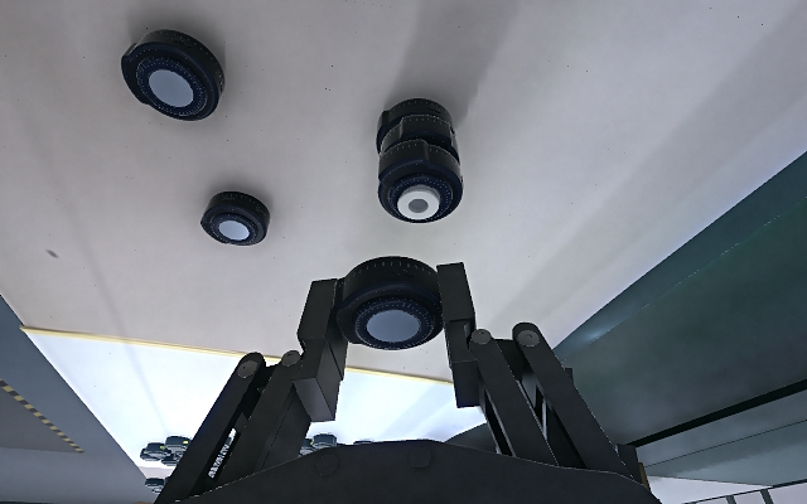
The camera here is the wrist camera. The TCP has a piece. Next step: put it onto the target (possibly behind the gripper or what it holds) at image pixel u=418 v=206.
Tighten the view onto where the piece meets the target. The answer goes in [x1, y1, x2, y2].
[250, 150, 480, 380]
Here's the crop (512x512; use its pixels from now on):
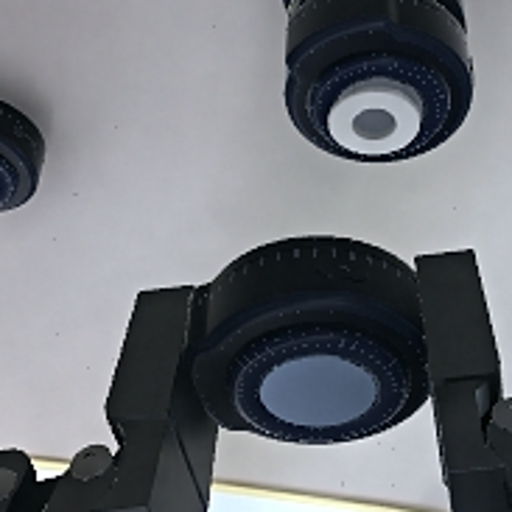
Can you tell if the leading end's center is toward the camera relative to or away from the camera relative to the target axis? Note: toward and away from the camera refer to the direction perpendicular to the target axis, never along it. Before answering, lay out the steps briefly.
Leading end at [310, 316], target at [374, 125]
Gap along the axis ≈ 36.6 mm
Pushed straight on, it lands at [317, 111]
Its miss has a component of 13.5 px toward the camera
Scale that way ≈ 4.63 px/mm
Offset = 13.5 / 4.63 = 2.9 mm
Final answer: toward
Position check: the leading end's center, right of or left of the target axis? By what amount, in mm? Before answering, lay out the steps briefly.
Leading end at [310, 316], target at [374, 125]
Gap along the axis ≈ 36.6 mm
Pushed straight on, it lands at [317, 111]
Its miss has a component of 56.8 px left
Scale that way ≈ 6.56 px/mm
Offset = 56.8 / 6.56 = 8.7 mm
Final answer: 8.7 mm left
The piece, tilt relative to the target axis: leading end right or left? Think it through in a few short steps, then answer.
Leading end at [310, 316]
10 mm back along its center line: [310, 379]
If it were straight, that would be at [308, 385]
The difference has a component of 2.5 px right
At about 8.29 px/mm, that's 2.5 / 8.29 = 0.3 mm
Its back end leans asin(0.3 / 10) = 2° that way, so its leading end points left
Final answer: left
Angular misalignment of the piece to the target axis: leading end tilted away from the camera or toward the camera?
away
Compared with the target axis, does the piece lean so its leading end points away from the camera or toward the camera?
away
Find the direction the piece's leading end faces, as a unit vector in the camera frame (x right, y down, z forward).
[-0.02, -0.69, 0.72]
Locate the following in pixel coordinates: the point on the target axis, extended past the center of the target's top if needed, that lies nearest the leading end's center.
[378, 328]
